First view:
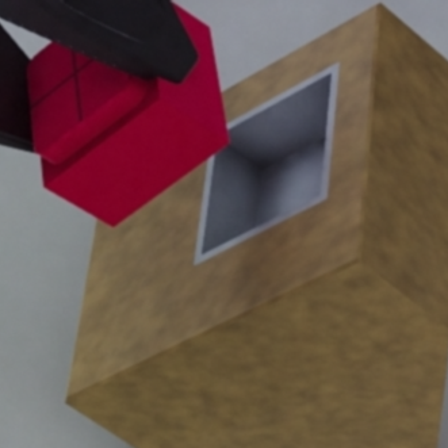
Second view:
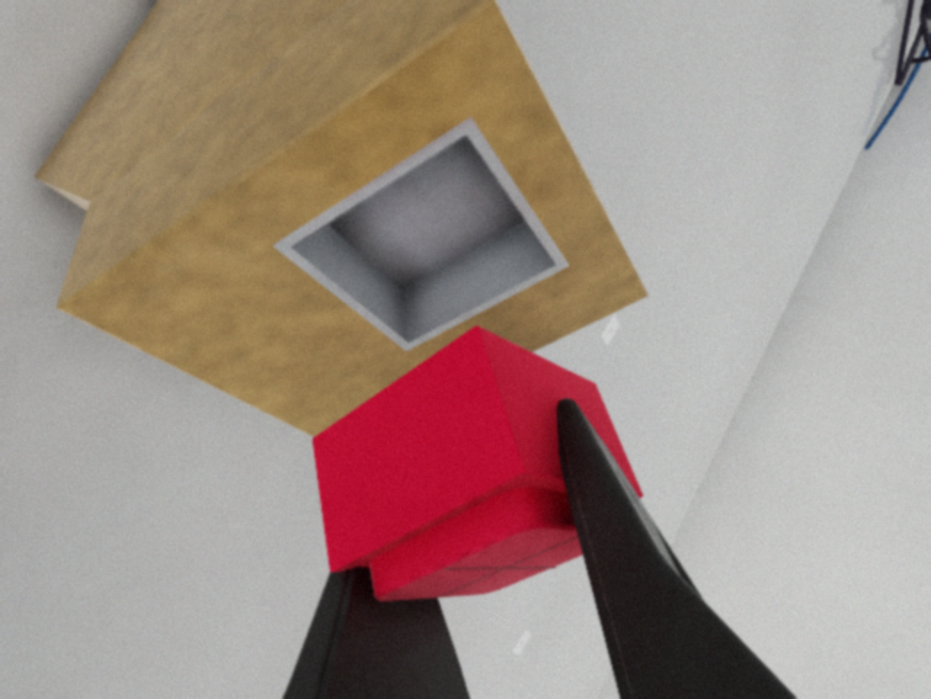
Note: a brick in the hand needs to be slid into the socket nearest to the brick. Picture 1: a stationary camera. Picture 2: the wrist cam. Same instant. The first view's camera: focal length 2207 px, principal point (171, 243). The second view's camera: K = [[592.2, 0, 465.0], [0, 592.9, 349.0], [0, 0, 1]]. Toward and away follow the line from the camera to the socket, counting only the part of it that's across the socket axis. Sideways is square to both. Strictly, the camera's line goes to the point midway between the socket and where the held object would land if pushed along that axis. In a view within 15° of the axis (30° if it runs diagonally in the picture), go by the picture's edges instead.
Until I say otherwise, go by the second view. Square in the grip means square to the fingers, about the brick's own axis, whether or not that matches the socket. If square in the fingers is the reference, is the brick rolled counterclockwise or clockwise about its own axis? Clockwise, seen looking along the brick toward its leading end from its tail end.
Counterclockwise
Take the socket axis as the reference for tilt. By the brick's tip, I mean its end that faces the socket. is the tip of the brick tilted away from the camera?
no
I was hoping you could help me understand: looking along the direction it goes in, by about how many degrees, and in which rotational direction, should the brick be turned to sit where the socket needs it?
10° clockwise
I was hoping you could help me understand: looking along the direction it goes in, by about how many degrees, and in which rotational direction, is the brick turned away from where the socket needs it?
10° counterclockwise
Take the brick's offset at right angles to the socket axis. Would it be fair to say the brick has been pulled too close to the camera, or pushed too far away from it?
pushed
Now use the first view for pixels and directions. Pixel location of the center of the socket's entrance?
(266, 163)
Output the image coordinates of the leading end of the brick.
(162, 126)
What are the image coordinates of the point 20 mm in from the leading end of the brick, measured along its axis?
(90, 81)
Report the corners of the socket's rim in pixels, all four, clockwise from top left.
(217, 135), (331, 72), (320, 194), (201, 255)
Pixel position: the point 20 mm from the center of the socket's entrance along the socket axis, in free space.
(199, 112)
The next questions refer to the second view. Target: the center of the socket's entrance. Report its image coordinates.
(432, 256)
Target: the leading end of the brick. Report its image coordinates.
(460, 409)
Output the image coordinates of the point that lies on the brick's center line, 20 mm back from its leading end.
(497, 538)
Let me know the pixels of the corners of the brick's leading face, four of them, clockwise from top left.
(310, 438), (476, 323), (595, 382), (450, 465)
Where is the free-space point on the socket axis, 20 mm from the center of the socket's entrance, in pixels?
(451, 348)
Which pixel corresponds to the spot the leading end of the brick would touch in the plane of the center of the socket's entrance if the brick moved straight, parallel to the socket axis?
(436, 286)
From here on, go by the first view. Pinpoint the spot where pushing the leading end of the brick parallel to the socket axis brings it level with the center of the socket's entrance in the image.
(251, 194)
